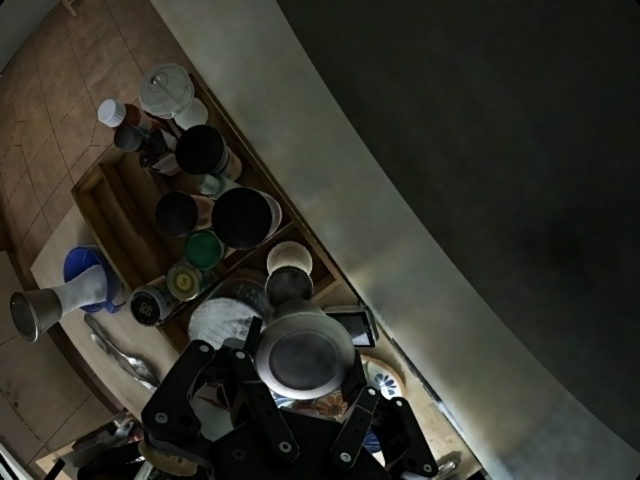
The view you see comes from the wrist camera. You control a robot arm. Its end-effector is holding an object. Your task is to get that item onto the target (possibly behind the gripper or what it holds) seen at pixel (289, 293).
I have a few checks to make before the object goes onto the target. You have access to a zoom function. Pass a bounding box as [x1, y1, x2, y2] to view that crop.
[180, 240, 360, 420]
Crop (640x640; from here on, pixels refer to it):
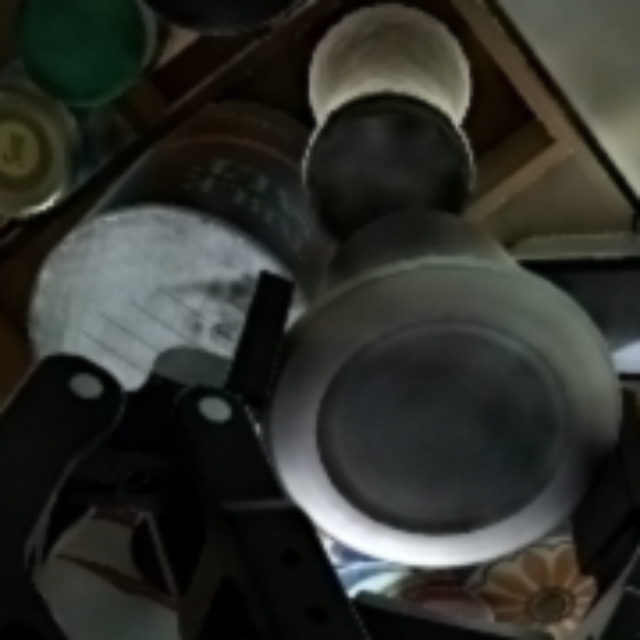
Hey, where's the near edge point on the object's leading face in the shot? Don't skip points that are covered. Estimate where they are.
(416, 209)
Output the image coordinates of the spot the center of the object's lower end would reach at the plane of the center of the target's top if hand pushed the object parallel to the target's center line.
(416, 254)
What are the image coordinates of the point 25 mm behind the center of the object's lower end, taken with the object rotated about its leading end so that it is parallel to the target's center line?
(424, 354)
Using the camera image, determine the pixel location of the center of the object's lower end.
(420, 306)
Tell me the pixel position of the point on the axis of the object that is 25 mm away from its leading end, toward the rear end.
(428, 350)
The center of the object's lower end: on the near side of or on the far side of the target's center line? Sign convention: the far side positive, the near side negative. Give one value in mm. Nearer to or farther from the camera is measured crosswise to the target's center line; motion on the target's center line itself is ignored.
18.8
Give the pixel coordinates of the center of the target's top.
(388, 189)
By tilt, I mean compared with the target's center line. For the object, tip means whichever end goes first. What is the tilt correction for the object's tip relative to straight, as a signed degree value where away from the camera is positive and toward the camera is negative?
-2.0°
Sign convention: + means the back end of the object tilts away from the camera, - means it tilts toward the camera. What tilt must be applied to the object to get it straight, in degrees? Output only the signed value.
+2.0
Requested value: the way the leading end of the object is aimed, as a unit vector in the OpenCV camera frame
[-0.14, -0.07, 0.99]
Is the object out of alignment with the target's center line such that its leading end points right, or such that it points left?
left
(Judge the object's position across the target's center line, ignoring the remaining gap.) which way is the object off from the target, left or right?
right
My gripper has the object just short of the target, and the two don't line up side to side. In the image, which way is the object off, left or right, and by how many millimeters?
Right, 6.7 mm
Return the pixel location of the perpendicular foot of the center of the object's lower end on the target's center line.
(388, 232)
